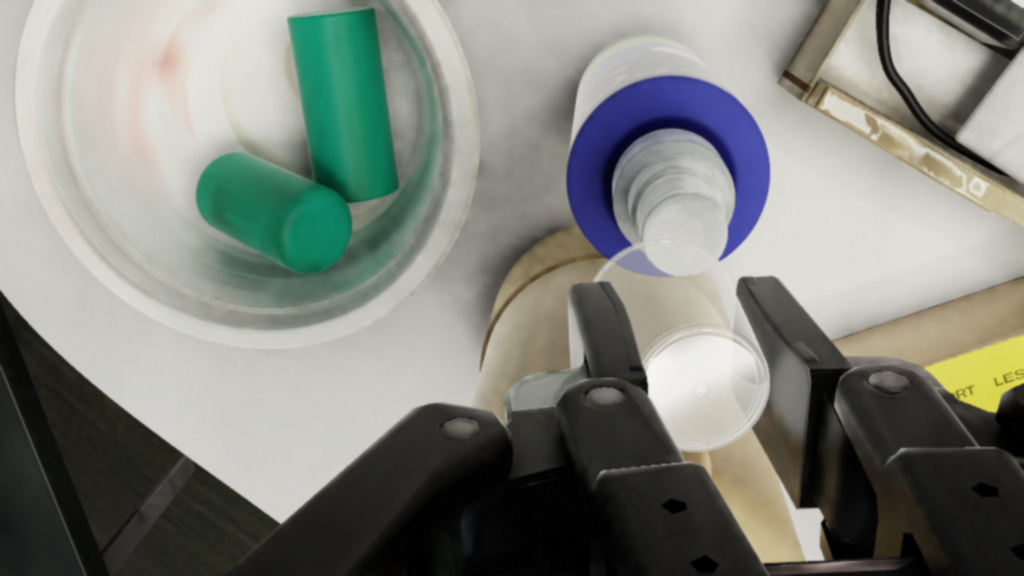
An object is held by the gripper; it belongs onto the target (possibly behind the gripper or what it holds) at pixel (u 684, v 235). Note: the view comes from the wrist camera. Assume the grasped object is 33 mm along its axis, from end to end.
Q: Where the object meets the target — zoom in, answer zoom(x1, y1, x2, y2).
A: zoom(520, 140, 850, 470)
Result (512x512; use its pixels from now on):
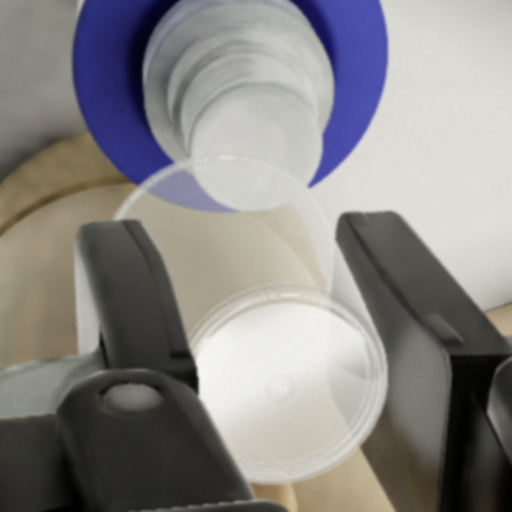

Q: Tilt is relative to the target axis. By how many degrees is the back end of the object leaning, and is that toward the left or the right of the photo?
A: 7°, toward the right.

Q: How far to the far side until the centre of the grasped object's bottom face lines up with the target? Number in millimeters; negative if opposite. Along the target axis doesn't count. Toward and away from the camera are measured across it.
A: -5

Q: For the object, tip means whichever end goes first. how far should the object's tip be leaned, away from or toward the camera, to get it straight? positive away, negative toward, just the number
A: +3°

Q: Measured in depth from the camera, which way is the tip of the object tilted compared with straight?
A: Toward the camera

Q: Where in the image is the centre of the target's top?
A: (255, 148)

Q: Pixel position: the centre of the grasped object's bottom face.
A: (217, 266)

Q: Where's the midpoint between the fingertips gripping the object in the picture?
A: (237, 298)

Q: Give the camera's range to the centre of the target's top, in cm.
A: 21.1 cm

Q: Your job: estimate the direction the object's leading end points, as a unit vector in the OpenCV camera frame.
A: [-0.05, -0.33, 0.94]

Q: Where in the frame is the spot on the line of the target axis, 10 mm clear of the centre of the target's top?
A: (261, 170)

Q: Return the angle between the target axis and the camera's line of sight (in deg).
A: 16°

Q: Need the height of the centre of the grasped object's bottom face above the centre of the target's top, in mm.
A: 27 mm

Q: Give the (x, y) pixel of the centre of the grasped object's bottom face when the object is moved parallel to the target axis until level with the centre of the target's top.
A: (205, 196)

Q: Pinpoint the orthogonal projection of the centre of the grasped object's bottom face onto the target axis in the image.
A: (274, 212)
